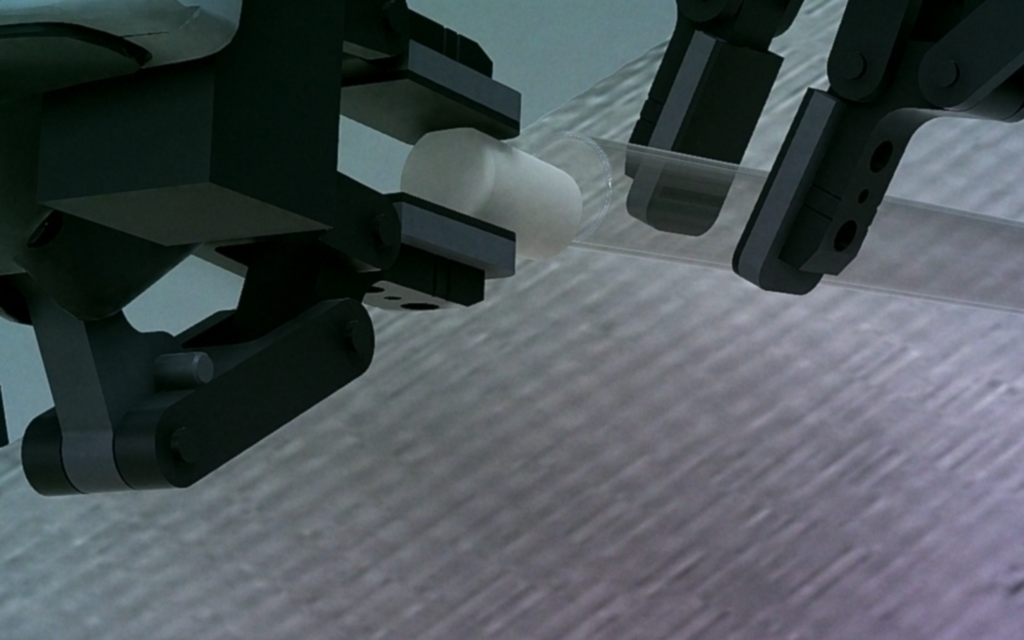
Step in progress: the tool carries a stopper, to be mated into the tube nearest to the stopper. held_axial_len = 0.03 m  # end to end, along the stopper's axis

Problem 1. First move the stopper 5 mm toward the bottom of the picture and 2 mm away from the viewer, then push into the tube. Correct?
Not yet. That move goes the wrong way. Tilt the stopper's tail end 6° toward the bottom of the picture, pivoting on its leading end. Shift the stopper 5 mm toward the top of the picture and 2 mm away from the viewer. Then guide it straight in.
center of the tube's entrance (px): (562, 188)
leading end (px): (547, 215)
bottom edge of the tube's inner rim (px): (554, 238)
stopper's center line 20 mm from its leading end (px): (478, 191)
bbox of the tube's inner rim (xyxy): [521, 138, 604, 238]
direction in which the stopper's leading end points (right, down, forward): [0.58, 0.18, 0.79]
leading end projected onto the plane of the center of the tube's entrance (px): (567, 218)
